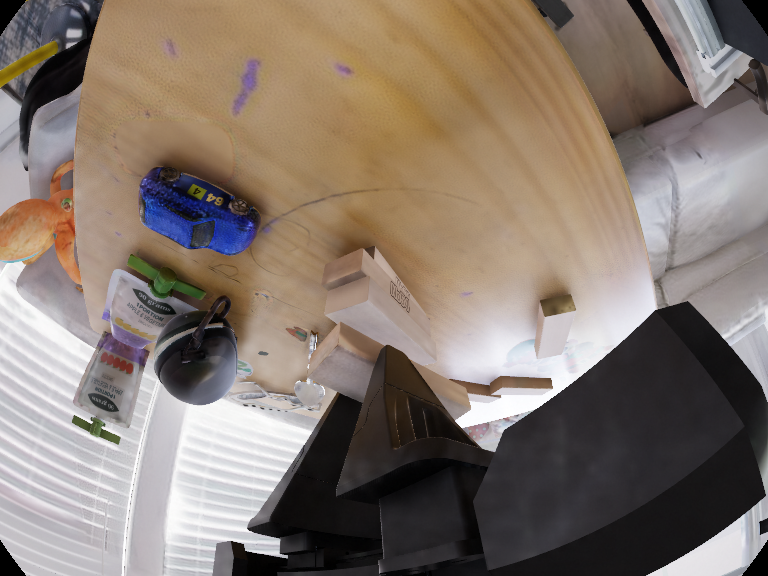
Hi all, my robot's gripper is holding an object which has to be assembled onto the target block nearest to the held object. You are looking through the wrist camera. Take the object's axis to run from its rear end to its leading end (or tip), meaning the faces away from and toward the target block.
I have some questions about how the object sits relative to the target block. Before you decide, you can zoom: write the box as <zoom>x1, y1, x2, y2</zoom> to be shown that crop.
<zoom>250, 190, 510, 450</zoom>
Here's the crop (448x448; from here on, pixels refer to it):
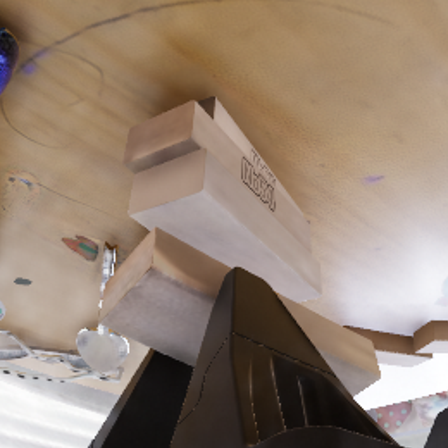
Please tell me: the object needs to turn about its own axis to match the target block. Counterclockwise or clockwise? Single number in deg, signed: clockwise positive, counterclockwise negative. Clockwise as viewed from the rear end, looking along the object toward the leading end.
20
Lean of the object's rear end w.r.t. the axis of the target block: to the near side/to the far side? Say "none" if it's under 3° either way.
near side
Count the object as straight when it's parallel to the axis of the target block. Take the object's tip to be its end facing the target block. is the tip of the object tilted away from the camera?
yes
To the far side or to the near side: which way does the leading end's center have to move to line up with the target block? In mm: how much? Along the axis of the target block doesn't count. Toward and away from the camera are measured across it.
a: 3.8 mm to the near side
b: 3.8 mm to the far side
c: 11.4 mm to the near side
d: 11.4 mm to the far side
d
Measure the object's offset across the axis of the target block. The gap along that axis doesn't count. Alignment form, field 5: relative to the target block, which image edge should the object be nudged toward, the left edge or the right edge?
Left edge
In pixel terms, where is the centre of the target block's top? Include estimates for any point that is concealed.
(236, 262)
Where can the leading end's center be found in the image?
(248, 316)
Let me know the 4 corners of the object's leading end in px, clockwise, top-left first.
(156, 224), (372, 339), (315, 380), (104, 283)
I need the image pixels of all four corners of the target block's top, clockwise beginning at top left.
(125, 215), (203, 189), (323, 297), (259, 311)
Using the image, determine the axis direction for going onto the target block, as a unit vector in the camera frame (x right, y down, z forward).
[0.03, -0.80, 0.60]
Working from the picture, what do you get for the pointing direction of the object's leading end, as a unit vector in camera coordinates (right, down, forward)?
[-0.04, -0.54, 0.84]
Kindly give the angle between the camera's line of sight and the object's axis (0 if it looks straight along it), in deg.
48°
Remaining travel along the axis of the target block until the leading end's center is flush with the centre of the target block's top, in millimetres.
22.4 mm
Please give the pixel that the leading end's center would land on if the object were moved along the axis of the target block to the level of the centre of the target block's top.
(249, 245)
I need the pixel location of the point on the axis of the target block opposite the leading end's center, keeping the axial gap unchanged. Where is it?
(234, 330)
